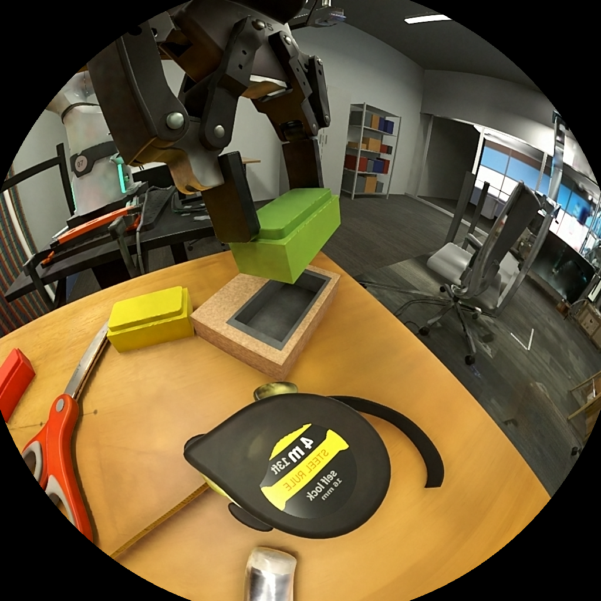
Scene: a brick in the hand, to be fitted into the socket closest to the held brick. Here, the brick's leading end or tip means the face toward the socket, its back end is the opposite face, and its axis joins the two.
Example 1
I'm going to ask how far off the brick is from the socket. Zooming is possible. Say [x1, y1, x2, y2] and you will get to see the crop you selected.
[180, 150, 430, 400]
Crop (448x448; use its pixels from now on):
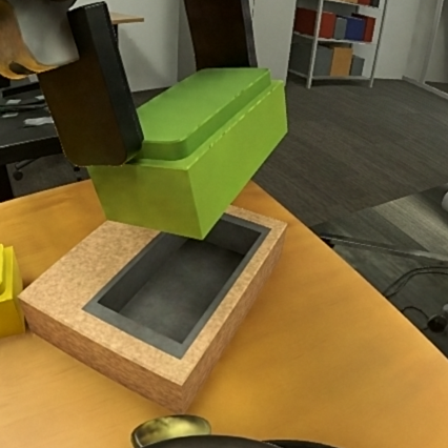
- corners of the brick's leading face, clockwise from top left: (105, 220), (210, 126), (288, 131), (202, 239)
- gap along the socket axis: 39.0 mm
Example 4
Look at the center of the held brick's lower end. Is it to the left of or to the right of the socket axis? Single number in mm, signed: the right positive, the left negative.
5.5
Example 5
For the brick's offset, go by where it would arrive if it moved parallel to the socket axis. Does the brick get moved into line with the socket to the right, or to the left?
left
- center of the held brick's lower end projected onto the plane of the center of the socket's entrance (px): (202, 263)
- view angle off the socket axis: 49 degrees
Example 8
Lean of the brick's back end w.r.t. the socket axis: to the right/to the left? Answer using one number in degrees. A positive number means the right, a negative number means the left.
-12
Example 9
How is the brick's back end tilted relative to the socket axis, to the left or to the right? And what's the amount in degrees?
12 degrees left
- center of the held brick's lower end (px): (207, 168)
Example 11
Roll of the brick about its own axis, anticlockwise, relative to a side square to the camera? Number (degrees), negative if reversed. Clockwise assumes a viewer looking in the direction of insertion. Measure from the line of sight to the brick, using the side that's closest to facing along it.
-33
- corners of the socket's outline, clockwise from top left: (95, 302), (191, 209), (262, 232), (181, 343)
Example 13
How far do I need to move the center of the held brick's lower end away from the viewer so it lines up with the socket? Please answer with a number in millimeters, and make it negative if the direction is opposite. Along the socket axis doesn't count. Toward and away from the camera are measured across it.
-0.3
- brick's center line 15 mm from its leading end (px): (198, 124)
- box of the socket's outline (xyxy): [95, 209, 262, 343]
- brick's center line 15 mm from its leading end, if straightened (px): (209, 123)
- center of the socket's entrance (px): (187, 263)
